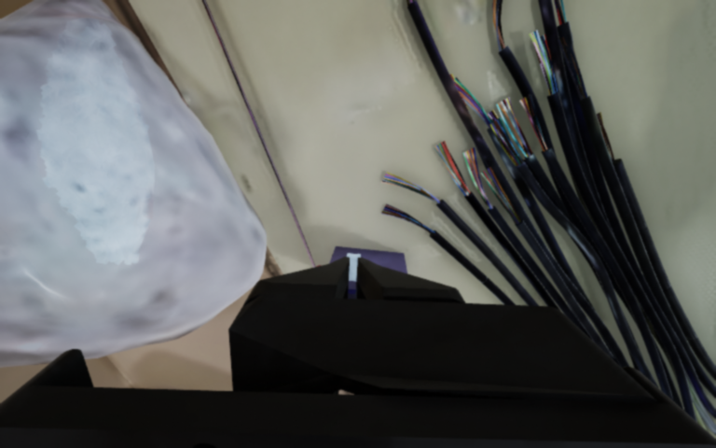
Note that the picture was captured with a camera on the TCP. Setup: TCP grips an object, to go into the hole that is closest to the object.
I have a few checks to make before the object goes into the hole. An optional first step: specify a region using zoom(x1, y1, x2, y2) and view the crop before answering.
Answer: zoom(310, 230, 410, 330)
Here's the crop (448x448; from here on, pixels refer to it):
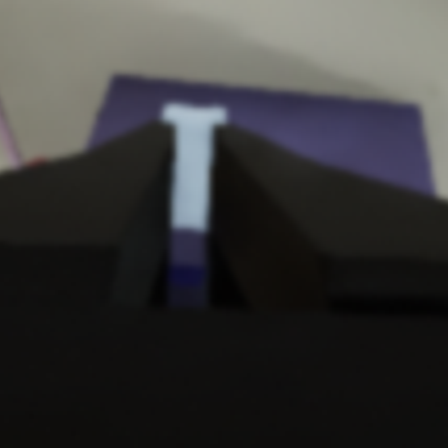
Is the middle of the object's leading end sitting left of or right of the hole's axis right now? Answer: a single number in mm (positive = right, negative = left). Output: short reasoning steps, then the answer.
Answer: Leading end at (188,226), hole at (168,273)
Gap along the axis ≈ 7.1 mm
Pushed straight in, it lands at (184,282)
Its miss has a component of 16.4 px right
Scale that way ≈ 8.97 px/mm
Offset = 16.4 / 8.97 = 1.8 mm
=> 1.8
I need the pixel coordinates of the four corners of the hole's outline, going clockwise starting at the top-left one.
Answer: (135,259), (205,267), (202,287), (130,279)
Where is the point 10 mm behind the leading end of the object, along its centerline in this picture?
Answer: (195,144)
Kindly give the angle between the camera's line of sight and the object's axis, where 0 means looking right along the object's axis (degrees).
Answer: 60
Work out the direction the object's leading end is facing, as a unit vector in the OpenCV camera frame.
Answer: [-0.08, 0.95, 0.32]
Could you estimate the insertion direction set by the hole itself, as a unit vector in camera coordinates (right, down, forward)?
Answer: [-0.08, 0.94, 0.32]
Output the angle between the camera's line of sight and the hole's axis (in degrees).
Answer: 58
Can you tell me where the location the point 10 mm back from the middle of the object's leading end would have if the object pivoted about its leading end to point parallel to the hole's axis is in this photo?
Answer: (195,144)
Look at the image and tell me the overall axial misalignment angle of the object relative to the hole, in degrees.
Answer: 0
